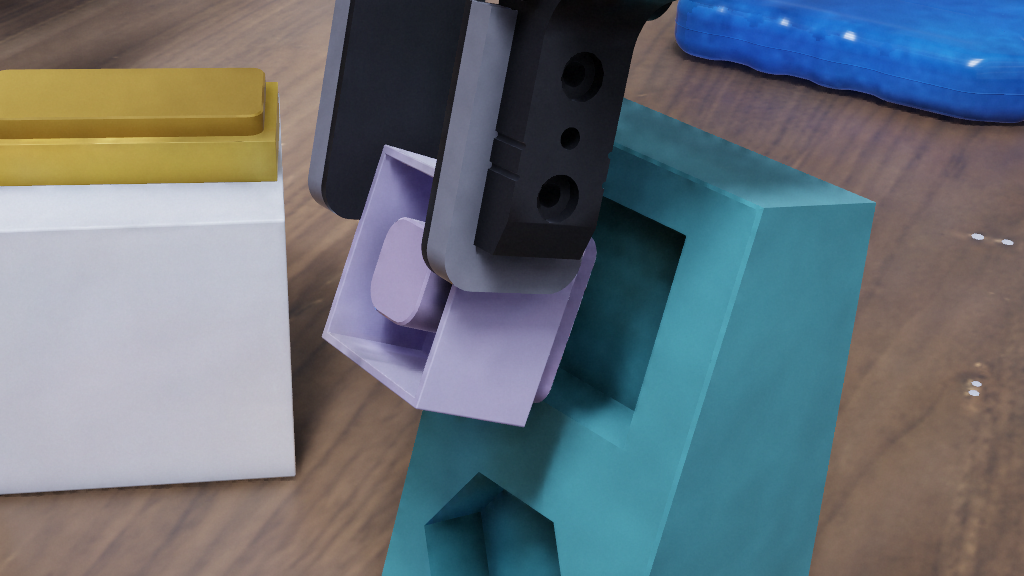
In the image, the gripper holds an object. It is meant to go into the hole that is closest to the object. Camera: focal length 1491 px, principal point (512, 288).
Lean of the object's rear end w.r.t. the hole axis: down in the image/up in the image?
Up
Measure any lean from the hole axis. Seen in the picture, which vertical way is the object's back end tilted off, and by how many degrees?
Up, 16°
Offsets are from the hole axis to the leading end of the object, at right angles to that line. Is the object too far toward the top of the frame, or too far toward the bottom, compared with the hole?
Too far toward the top
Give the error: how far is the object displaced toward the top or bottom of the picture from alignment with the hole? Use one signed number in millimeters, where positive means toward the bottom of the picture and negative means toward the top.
-0.6 mm
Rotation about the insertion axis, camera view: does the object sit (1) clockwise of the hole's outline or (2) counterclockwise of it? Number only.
2
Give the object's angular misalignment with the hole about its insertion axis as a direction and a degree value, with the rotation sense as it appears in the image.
anticlockwise 5 deg
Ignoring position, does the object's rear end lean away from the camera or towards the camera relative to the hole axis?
Away
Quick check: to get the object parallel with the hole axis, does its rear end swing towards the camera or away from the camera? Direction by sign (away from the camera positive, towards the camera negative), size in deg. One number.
-10
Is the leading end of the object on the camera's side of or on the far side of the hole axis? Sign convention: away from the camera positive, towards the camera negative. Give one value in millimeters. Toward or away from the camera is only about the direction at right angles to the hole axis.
+2.4
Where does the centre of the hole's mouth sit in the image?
(569, 299)
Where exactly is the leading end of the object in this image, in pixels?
(527, 299)
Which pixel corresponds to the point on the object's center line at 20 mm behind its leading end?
(420, 274)
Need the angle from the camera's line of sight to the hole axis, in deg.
41°
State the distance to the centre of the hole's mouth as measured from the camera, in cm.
23.6 cm
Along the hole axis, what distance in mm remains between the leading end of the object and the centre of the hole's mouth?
7.3 mm
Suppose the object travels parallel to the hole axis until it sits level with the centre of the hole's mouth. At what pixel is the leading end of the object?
(558, 296)
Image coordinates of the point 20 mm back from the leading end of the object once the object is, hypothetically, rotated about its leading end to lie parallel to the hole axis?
(434, 309)
